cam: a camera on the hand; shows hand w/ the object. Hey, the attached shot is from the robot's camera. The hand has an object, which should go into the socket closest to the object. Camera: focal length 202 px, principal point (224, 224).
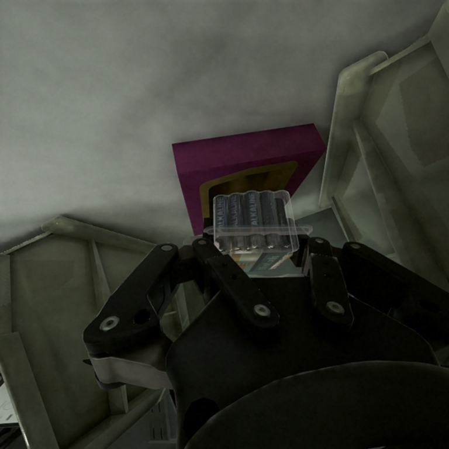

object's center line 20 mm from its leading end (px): (248, 233)
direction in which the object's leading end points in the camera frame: [-0.03, -0.91, 0.41]
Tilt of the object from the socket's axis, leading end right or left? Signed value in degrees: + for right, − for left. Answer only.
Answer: 11.0
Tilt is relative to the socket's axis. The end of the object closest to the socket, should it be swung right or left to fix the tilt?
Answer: It should be swung left.
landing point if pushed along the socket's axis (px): (242, 198)
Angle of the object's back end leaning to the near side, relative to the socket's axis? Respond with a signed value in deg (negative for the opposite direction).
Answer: 5.9
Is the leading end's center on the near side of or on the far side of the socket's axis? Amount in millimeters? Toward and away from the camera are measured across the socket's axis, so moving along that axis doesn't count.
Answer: 0.9 mm to the near side
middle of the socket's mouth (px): (242, 198)
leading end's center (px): (246, 211)
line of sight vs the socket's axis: 64.3 degrees
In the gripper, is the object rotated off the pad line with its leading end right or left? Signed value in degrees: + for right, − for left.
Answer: 0.0
